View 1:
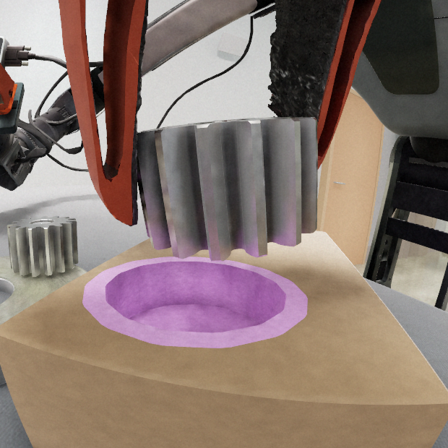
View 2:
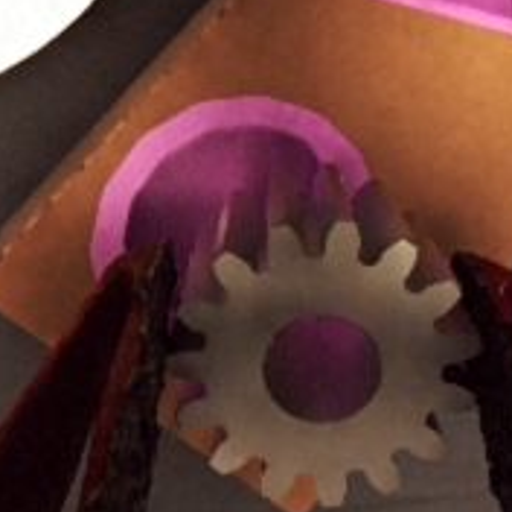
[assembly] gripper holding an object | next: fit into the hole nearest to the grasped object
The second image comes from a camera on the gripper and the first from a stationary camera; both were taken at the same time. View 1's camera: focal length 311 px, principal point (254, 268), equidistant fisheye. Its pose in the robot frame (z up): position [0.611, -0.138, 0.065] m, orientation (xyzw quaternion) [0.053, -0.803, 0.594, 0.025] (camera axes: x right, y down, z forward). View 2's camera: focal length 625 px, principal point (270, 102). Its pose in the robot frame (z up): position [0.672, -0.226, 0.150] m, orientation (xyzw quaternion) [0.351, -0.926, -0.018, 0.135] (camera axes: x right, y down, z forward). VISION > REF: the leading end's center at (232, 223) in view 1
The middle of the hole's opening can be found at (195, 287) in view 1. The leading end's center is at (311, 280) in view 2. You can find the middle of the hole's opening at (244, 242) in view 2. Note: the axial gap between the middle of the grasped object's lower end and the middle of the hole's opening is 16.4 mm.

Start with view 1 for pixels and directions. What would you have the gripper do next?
Tilt the object's tail end 10 degrees right and 10 degrees farther from the camera, pivoting on its leading end. Shift the object 8 mm left and 3 mm closer to the camera. Then push it straight in.
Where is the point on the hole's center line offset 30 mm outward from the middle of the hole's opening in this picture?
(203, 166)
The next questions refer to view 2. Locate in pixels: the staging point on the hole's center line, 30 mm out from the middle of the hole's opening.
(284, 313)
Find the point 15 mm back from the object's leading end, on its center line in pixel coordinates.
(317, 327)
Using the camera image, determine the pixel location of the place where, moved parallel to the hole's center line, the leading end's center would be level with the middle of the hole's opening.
(286, 247)
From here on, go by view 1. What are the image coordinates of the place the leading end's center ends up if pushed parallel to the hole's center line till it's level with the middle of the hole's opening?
(227, 285)
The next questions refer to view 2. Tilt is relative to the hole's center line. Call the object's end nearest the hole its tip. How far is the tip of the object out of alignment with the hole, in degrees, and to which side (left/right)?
14 degrees, right
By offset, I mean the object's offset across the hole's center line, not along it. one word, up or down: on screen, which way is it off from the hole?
down
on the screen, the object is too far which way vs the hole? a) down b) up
a
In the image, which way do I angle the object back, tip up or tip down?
Tip down
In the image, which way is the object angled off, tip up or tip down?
Tip up
